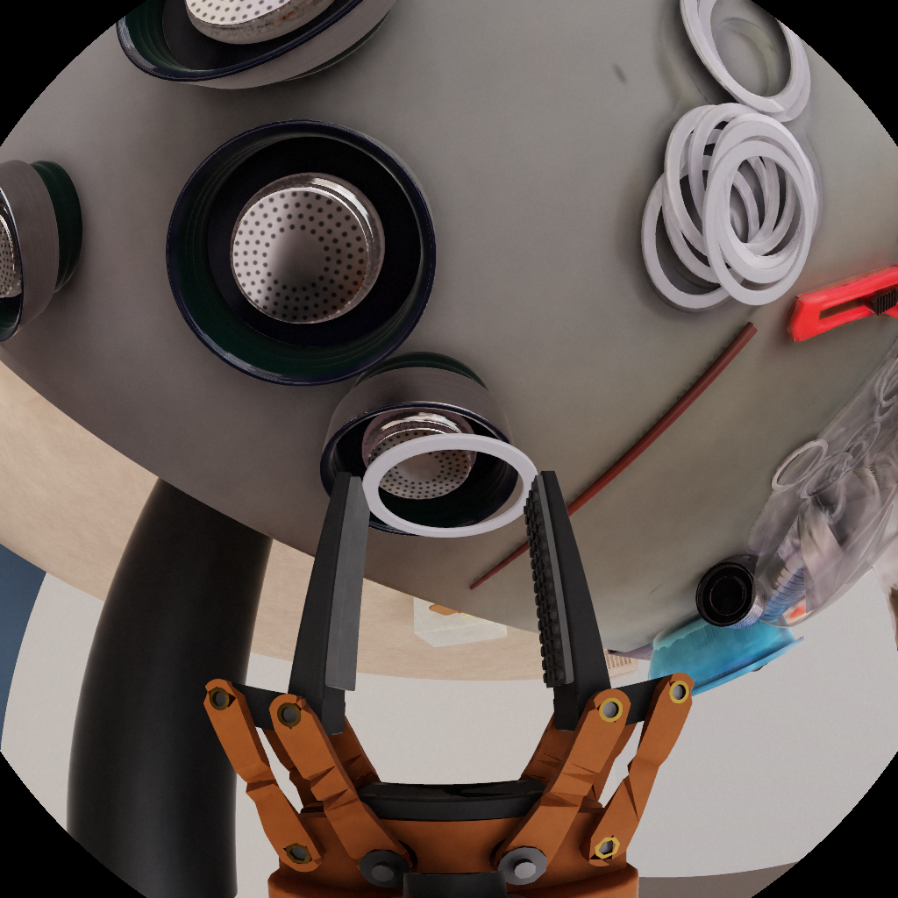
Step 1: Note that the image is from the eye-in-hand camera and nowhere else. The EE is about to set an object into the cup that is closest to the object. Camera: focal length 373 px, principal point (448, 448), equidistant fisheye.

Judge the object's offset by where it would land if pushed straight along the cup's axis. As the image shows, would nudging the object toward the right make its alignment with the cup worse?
Yes

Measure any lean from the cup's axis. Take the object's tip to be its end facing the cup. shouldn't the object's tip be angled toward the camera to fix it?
no

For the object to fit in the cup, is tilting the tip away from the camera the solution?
Yes
